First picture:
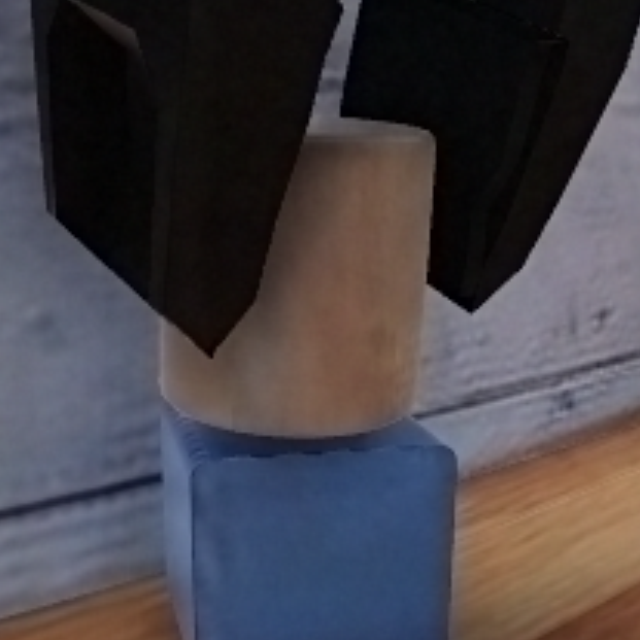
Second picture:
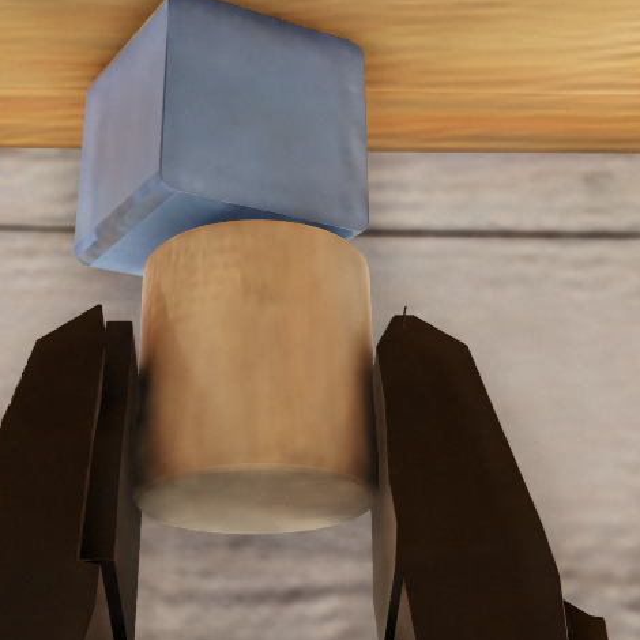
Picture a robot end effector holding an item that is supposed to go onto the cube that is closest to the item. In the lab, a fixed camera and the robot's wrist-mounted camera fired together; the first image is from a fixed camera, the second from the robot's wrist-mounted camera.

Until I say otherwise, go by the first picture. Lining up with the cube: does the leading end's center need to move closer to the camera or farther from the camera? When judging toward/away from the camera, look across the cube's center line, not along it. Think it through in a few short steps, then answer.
The first picture: leading end at (288, 396), cube at (297, 417)
The second picture: leading end at (256, 268), cube at (217, 249)
Let g be the gap along the axis, d the offset away from the first picture's camera, and s the offset to the right in the first picture
s ≈ -1.1 mm
In the first picture it looks 2.3 mm out along the axis: 0.97 g + 0.26 d = 2.3
In the second picture it looks 5.1 mm across the axis (right is positive): -0.62 d - 0.78 s = 5.1
Solving: g = 4.2 mm, d = -6.8 mm
So: Farther

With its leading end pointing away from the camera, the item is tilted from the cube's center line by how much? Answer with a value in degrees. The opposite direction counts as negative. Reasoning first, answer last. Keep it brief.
If it were straight, the item would be seen about 76° from end-on
It's seen about 72° from end-on
Its tail end leans 76 - 72 = 4° closer to the camera, so its leading end points farther from the camera
So: 4

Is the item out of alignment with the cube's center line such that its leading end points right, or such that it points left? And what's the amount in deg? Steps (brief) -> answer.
Leading end at (288, 396)
20 mm back along its center line: (296, 220)
If it were straight, that would be at (288, 218)
The difference has a component of 7.8 px right
At about 9.21 px/mm, that's 7.8 / 9.21 = 0.8 mm
Its tail end leans asin(0.8 / 20) = 2° that way, so its leading end points left
So: Left, 2 degrees
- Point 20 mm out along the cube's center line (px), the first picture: (298, 250)
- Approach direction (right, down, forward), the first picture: [0.00, 0.98, 0.21]
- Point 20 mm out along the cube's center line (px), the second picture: (213, 397)
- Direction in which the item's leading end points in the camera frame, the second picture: [-0.02, -0.86, 0.50]
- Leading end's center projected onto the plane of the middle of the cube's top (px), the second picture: (257, 237)
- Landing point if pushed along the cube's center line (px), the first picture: (288, 433)

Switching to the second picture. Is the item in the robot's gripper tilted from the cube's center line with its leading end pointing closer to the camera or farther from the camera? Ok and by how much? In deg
Farther, 5 degrees

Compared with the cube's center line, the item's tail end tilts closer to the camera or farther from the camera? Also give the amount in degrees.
Closer, 5 degrees
